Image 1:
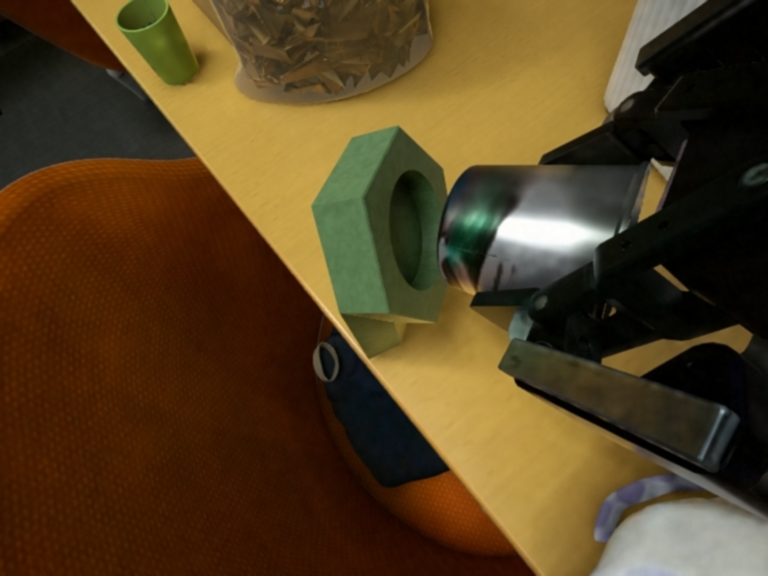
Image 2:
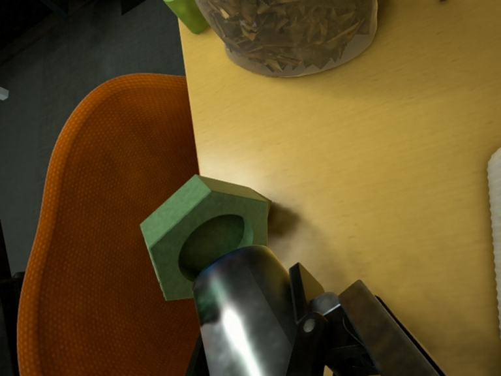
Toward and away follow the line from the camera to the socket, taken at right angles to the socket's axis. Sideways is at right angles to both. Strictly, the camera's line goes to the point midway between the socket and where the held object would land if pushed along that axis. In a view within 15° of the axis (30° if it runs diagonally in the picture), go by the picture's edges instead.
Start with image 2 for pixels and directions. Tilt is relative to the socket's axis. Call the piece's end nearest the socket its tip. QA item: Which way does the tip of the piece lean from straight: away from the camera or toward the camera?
The tip leans 12.7° toward the camera.

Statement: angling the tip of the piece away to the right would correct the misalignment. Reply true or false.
false
